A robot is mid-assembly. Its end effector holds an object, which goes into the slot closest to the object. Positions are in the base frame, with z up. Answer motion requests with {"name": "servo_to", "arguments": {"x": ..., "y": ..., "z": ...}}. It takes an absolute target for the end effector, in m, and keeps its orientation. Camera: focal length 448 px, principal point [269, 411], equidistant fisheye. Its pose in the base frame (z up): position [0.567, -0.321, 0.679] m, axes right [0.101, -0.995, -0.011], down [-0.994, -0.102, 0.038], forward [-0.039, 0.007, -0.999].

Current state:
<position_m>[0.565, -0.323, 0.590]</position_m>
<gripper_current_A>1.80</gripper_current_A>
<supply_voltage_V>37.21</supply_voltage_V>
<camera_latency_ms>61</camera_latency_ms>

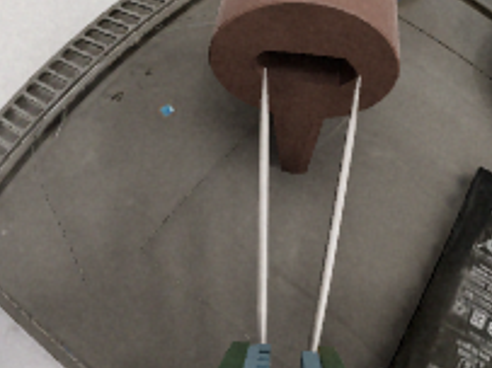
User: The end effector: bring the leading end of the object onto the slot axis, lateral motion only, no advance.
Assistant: {"name": "servo_to", "arguments": {"x": 0.565, "y": -0.321, "z": 0.587}}
